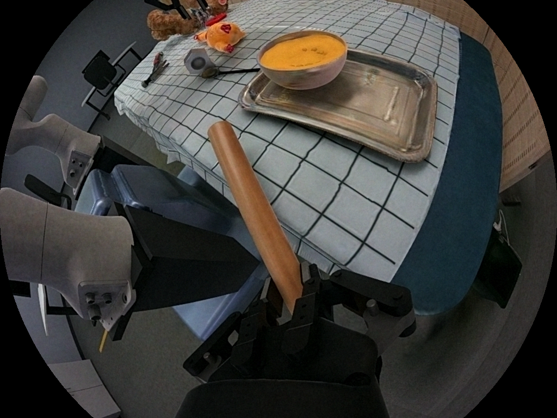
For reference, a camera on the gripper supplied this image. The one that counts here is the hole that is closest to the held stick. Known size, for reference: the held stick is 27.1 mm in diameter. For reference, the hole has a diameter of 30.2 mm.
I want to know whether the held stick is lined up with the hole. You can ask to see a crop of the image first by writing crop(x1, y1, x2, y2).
crop(80, 0, 340, 260)
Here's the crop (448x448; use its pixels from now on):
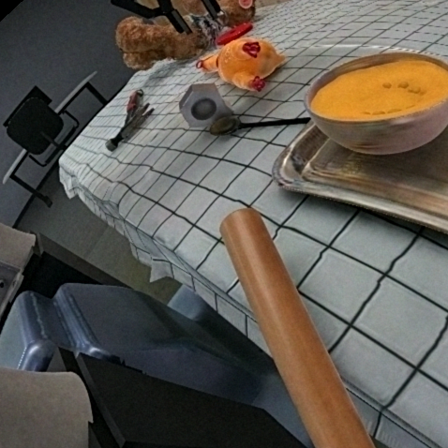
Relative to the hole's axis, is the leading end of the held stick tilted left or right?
Left
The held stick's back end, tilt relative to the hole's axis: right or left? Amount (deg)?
4 degrees right
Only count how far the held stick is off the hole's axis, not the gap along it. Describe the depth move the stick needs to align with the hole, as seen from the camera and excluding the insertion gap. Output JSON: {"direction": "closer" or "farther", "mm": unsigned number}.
{"direction": "farther", "mm": 10.1}
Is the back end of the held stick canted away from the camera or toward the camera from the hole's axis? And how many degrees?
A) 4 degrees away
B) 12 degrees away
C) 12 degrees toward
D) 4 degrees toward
B
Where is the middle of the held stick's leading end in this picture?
x=239, y=222
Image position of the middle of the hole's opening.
x=203, y=109
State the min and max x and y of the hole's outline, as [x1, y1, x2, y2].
[191, 97, 216, 120]
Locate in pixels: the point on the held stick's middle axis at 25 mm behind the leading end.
x=253, y=252
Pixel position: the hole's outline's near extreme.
x=200, y=98
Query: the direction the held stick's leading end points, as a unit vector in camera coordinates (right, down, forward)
[-0.44, -0.88, 0.15]
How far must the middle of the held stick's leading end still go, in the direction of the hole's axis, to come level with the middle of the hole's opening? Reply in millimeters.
Hard to tell at this size: roughly 206 to 251 mm. A closer look would help.
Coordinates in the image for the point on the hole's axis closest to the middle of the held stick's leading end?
x=242, y=233
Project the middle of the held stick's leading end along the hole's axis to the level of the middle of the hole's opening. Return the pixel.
x=202, y=101
